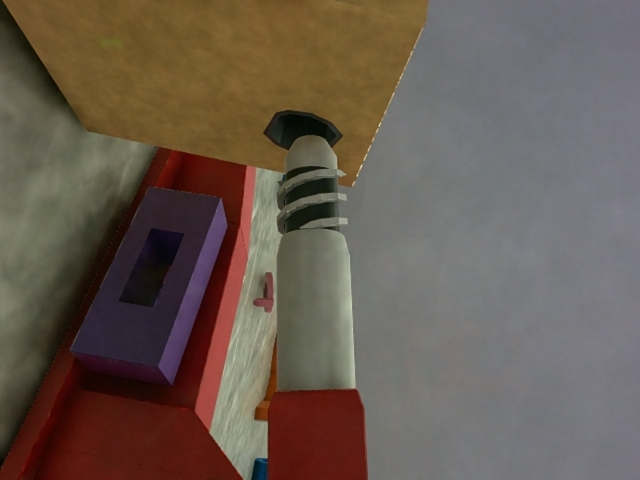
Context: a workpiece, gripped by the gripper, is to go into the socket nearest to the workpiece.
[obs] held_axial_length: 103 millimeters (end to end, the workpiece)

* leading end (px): (310, 141)
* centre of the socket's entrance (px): (302, 134)
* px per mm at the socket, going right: 4.5
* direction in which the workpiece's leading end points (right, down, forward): [-0.03, -0.96, 0.27]
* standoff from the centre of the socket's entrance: 4.3 mm
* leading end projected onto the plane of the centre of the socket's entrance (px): (313, 124)
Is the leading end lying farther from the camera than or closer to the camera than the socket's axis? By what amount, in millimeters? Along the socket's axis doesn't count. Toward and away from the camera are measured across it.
closer, 5.2 mm
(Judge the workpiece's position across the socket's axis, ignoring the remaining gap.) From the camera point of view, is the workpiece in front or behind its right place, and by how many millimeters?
In front, 5.2 mm
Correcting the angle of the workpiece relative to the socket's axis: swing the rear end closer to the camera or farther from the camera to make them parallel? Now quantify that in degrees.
closer, 2 deg
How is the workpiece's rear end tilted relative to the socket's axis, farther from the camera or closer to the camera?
farther
